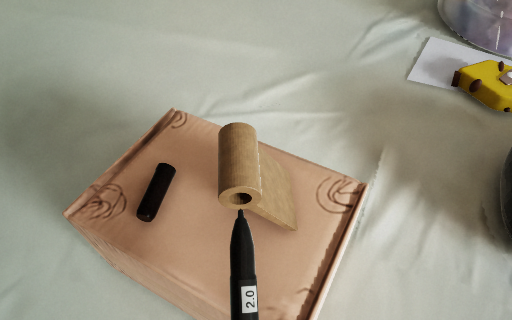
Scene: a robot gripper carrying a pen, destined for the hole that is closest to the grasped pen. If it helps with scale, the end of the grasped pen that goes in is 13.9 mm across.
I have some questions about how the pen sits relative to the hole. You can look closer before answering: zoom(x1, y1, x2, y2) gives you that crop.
zoom(170, 150, 340, 320)
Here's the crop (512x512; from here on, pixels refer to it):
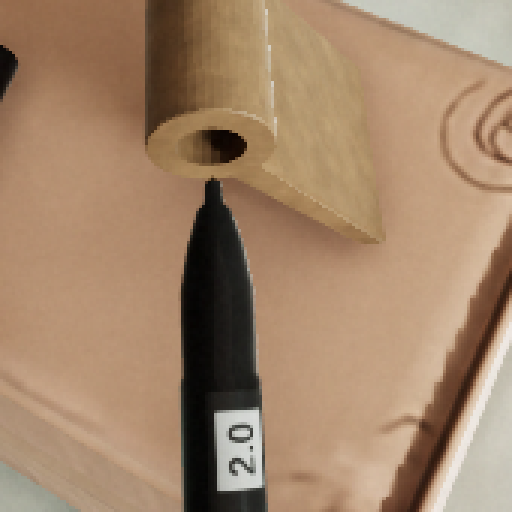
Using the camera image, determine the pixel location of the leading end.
(212,175)
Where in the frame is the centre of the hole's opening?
(211,147)
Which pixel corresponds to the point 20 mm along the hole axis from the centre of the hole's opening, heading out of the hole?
(214,235)
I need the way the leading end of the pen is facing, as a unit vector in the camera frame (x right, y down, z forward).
[-0.05, -0.94, 0.34]
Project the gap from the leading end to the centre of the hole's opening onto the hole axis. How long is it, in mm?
11.0 mm
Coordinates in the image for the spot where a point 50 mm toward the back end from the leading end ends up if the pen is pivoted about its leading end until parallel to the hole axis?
(222,442)
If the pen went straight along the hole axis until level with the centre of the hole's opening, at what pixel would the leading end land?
(210,127)
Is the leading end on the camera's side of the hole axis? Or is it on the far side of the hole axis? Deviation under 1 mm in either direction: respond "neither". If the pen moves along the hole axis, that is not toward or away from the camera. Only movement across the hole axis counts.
Camera's side
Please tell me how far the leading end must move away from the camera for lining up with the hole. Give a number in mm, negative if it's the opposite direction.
7.8
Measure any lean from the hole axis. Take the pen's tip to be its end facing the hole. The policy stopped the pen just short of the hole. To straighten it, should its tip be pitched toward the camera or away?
Its tip should be pitched away from the camera.
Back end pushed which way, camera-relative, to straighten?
Toward the camera.
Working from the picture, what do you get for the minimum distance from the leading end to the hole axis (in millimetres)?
7.8 mm
